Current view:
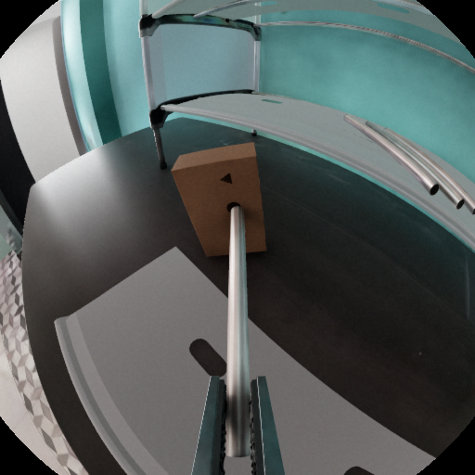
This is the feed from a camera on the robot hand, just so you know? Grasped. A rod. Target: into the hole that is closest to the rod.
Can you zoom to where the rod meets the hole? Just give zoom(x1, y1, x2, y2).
zoom(190, 190, 290, 290)
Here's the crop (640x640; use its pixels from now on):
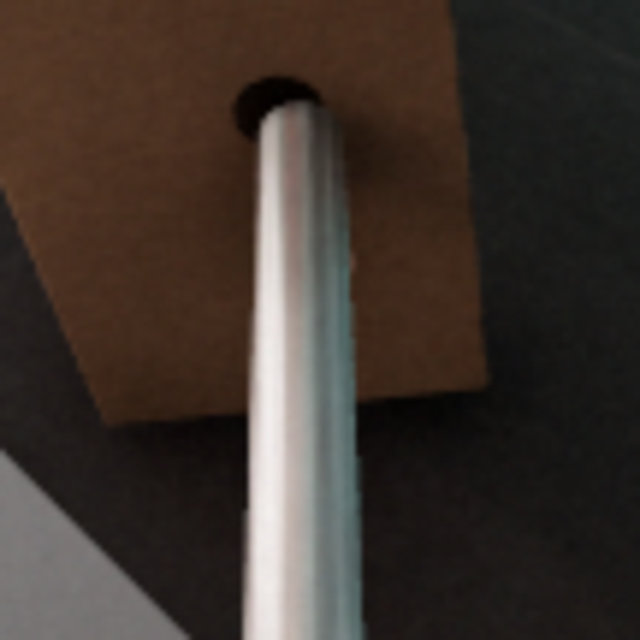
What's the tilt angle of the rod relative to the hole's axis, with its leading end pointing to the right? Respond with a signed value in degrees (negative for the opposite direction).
-0.4
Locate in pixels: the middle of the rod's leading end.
[301, 134]
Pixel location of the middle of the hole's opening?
[279, 112]
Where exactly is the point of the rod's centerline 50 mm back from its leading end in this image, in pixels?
[302, 416]
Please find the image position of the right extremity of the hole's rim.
[325, 113]
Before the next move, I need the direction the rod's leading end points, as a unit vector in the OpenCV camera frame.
[0.00, -0.72, 0.70]
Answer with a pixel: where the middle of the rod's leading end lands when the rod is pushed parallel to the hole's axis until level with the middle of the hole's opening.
[301, 128]
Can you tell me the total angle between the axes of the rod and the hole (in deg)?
1.1 degrees
